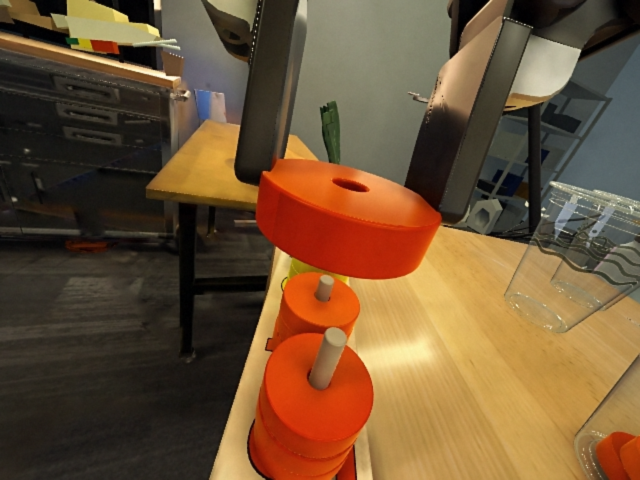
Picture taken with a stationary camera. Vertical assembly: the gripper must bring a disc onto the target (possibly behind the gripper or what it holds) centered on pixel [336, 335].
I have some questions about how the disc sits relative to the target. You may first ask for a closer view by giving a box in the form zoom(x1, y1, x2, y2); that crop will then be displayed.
zoom(180, 190, 420, 430)
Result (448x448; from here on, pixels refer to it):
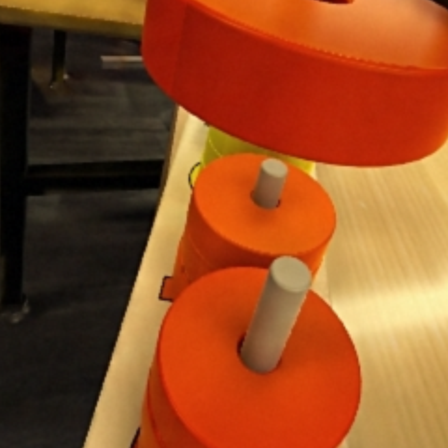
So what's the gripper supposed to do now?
Shift the disc 8 mm right and 3 mm away from the camera. Then slide it straight on.
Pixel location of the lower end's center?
(297, 72)
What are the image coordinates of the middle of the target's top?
(291, 271)
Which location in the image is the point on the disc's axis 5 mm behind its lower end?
(308, 34)
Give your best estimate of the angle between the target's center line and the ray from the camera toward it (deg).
45°
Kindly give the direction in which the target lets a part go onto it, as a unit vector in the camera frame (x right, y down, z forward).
[-0.24, 0.85, 0.46]
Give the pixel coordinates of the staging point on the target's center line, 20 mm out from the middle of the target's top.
(330, 172)
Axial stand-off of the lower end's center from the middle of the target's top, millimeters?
34 mm
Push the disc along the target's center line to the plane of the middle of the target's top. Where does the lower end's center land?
(236, 268)
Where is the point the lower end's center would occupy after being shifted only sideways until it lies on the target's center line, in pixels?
(365, 83)
